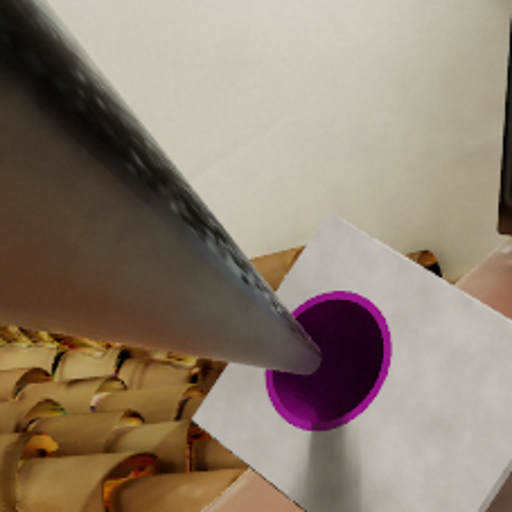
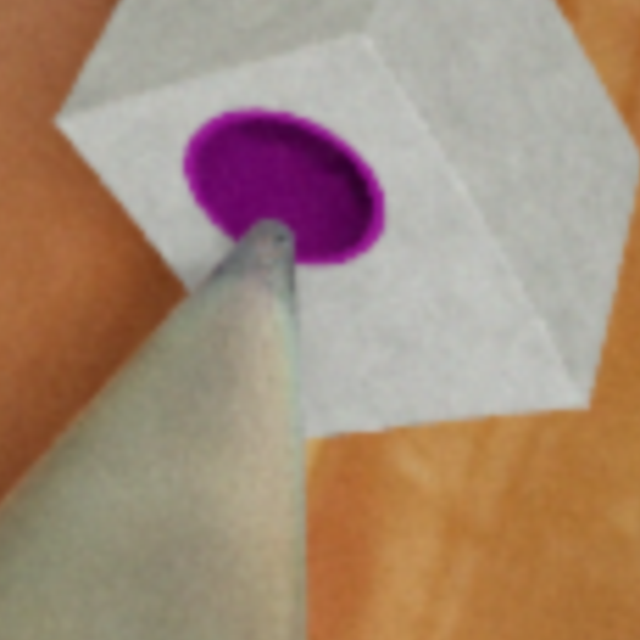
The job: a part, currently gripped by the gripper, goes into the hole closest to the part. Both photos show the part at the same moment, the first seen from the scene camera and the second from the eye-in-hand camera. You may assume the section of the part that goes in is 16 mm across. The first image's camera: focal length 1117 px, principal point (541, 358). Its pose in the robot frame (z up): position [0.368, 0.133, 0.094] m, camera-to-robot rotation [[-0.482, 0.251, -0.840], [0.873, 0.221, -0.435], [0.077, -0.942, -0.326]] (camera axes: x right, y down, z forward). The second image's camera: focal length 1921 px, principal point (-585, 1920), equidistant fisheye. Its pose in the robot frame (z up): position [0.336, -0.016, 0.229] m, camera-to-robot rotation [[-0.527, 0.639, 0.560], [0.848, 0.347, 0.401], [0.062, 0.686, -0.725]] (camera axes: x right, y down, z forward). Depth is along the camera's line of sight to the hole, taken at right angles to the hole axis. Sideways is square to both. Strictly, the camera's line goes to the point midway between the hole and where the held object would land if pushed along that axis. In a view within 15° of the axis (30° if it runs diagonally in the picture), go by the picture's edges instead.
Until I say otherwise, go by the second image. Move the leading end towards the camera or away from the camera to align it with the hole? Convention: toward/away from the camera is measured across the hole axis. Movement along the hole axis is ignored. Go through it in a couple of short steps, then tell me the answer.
The second image: leading end at (276, 224), hole at (284, 189)
The first image: leading end at (316, 365), hole at (327, 359)
Let g be the gap along the axis, d the offset away from the second image's camera, and s the offset to the right in the second image
s ≈ 0.6 mm
In the second image it looks 3.8 mm out along the axis: 0.61 g + 0.79 d = 3.8
In the first image it looks 0.9 mm out along the axis: 0.6 g - 0.48 d - 0.64 s = 0.9
Solving: g = 3.7 mm, d = 2.0 mm
So: towards

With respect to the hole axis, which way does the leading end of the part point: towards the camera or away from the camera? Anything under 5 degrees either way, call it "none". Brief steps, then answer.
If it were straight, the part would be seen about 39° from end-on
It's seen about 38° from end-on
Its rear end leans 39 - 38 = 1° towards the camera, so its leading end points away from the camera
So: none

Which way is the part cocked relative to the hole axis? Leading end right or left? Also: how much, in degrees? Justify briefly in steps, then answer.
Leading end at (276, 224)
50 mm back along its center line: (159, 550)
If it were straight, that would be at (141, 552)
The difference has a component of 15.5 px right
At about 12.47 px/mm, that's 15.5 / 12.47 = 1.2 mm
Its rear end leans asin(1.2 / 50) = 1° that way, so its leading end points left
So: 1 degree left
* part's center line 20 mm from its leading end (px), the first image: (224, 310)
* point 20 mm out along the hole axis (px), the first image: (236, 311)
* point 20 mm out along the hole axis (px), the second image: (237, 302)
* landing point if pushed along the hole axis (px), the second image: (284, 205)
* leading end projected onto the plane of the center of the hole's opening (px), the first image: (331, 372)

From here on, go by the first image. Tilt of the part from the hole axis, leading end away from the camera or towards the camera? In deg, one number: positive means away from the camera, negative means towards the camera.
0
